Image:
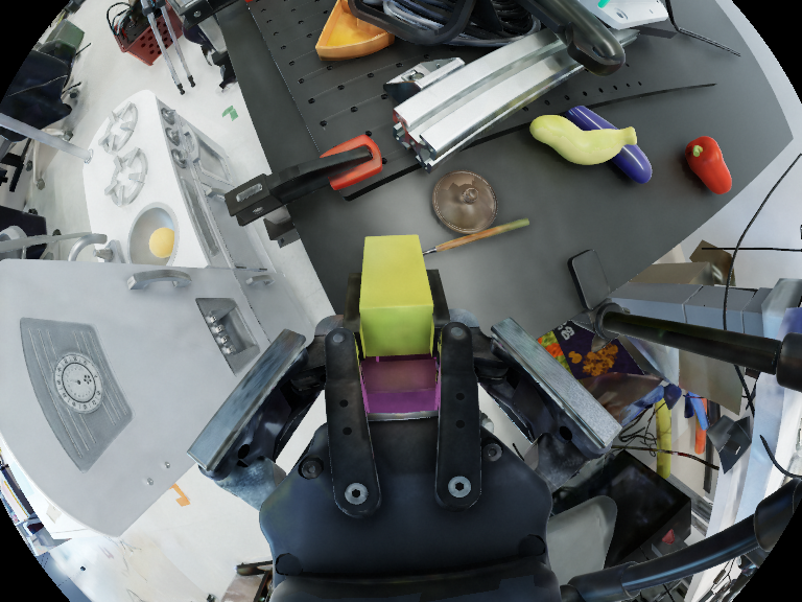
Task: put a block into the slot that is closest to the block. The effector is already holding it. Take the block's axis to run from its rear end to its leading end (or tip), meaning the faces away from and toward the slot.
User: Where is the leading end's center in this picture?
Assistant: [395, 312]

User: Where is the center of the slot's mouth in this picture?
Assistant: [404, 319]

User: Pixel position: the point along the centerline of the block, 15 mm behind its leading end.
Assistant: [394, 289]

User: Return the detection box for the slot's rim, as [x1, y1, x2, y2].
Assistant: [375, 288, 440, 361]

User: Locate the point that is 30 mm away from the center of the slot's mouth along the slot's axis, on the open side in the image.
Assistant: [403, 270]

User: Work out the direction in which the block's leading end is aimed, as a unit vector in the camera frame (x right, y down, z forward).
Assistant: [0.01, 0.77, 0.64]

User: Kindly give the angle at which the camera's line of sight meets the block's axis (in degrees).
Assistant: 48

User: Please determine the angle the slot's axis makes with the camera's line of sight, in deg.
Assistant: 52

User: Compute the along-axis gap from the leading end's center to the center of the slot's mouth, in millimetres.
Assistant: 5.5

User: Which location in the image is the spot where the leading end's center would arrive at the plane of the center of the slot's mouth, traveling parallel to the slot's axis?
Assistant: [395, 320]

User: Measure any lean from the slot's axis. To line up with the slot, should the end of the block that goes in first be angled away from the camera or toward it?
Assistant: toward

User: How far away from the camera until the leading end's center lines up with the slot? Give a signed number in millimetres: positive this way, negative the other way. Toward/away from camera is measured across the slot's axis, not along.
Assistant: 0.5

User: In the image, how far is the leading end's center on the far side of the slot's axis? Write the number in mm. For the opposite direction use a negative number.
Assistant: -0.5

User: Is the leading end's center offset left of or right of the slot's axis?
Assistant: Left

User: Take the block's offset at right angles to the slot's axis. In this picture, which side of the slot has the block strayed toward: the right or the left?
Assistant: It has strayed toward the left.

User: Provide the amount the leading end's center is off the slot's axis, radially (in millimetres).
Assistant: 4.9

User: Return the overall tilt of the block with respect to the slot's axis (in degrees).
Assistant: 5
